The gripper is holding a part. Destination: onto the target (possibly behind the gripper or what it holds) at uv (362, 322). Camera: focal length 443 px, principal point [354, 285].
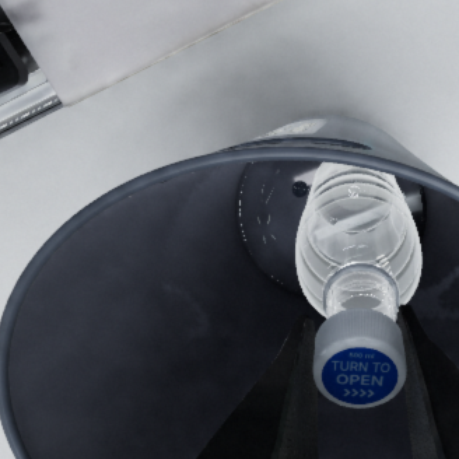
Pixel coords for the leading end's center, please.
[359, 344]

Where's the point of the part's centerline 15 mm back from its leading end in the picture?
[359, 373]

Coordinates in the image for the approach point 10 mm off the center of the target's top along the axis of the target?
[362, 336]

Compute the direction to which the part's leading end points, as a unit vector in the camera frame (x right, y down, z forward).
[0.00, -0.52, 0.85]

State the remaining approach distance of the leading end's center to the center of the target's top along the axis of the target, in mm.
12.4 mm

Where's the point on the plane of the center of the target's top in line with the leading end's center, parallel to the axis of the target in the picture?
[358, 325]

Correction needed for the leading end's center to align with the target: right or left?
right

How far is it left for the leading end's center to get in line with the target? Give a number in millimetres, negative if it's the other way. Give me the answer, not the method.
-1.4

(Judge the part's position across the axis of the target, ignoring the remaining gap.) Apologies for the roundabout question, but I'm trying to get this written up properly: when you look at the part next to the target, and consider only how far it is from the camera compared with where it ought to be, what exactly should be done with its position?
Move it closer to the camera

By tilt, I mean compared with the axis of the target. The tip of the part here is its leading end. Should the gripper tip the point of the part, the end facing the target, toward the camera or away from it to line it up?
Away from it
